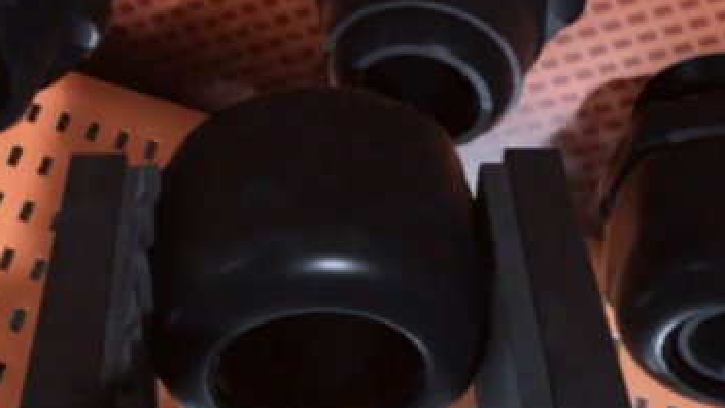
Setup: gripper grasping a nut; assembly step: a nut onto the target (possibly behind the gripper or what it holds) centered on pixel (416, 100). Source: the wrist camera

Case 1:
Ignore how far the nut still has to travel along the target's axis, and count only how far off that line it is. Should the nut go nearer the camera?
Yes
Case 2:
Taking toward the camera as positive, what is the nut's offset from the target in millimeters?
-3.5 mm
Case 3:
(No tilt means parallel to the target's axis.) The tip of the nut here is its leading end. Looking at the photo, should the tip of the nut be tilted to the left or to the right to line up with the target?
To the right.
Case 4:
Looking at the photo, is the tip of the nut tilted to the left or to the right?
To the left.
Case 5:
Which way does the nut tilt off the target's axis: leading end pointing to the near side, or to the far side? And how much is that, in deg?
4 deg to the far side
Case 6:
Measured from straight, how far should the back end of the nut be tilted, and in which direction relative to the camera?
4°, away from the camera
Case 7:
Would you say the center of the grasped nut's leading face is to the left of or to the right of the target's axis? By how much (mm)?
10.5 mm left
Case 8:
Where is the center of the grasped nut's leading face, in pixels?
(313, 192)
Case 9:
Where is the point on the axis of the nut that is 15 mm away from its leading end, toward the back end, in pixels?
(317, 292)
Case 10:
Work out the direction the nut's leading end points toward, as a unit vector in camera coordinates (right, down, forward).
[-0.02, -0.58, 0.81]
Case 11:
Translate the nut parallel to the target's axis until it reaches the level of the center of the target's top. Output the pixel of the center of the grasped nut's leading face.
(335, 100)
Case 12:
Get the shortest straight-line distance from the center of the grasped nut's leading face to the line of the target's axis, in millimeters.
11.1
